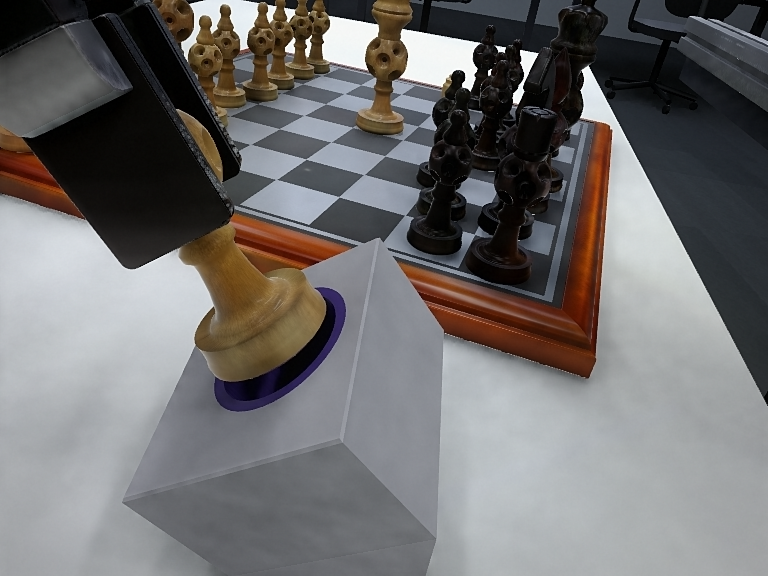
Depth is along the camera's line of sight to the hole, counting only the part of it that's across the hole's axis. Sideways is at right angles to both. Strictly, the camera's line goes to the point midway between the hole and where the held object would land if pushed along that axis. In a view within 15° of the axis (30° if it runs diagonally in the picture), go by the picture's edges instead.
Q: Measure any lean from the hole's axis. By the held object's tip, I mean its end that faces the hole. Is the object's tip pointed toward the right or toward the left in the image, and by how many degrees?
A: Toward the left, 7.0°

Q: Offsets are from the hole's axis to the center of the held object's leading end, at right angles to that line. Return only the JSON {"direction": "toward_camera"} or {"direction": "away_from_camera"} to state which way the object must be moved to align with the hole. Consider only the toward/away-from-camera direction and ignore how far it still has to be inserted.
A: {"direction": "away_from_camera"}

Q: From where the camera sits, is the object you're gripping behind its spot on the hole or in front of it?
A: In front

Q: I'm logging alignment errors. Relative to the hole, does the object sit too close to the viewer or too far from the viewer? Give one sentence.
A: It sits too close to the viewer.
